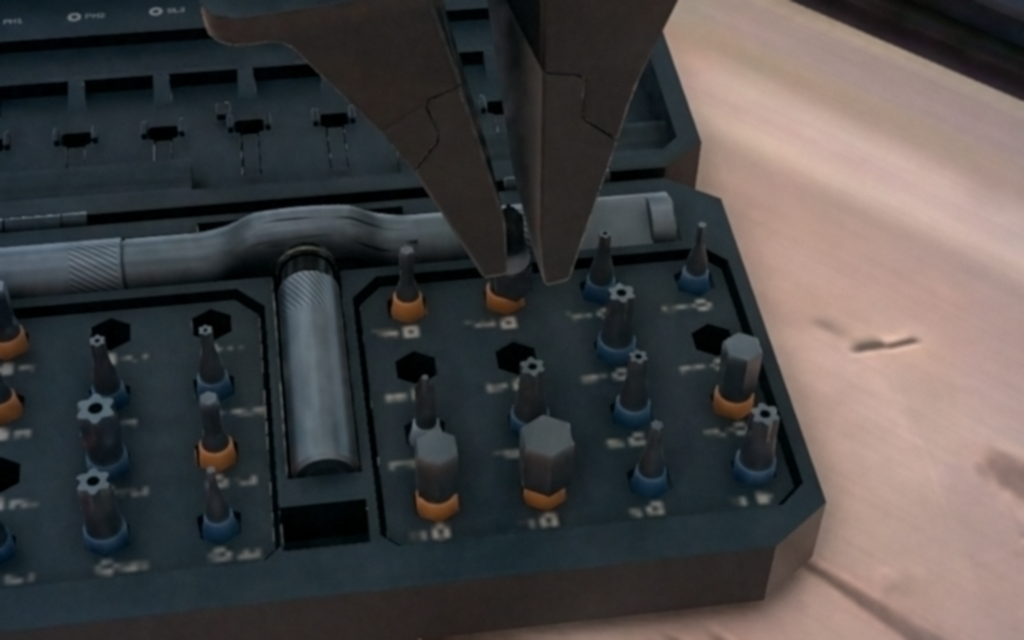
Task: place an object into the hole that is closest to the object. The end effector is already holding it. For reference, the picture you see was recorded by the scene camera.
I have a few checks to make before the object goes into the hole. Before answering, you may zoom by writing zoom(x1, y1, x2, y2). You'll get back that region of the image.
zoom(320, 50, 700, 430)
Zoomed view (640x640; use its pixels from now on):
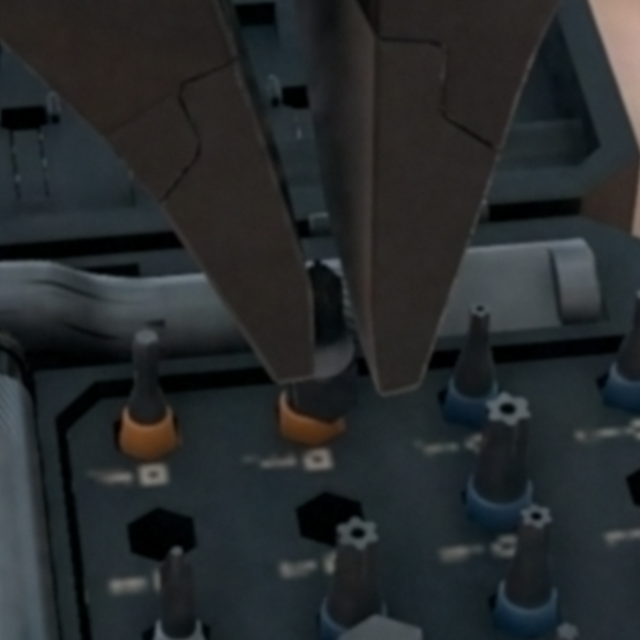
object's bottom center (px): (325, 397)
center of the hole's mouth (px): (331, 519)
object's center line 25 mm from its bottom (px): (318, 271)
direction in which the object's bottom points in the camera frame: [0.03, 0.46, 0.89]
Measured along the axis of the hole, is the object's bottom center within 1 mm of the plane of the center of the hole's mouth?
no
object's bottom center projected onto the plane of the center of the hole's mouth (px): (321, 497)
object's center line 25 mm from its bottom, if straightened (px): (331, 214)
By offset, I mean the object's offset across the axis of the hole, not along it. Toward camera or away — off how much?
3.0 mm away from the camera.
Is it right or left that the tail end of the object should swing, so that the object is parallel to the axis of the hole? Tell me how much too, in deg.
right, 2°
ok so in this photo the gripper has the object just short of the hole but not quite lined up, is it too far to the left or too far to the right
too far to the left
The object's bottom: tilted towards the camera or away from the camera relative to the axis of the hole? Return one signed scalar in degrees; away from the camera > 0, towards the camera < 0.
16
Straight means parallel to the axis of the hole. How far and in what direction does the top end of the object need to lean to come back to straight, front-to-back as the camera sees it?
16° away from the camera
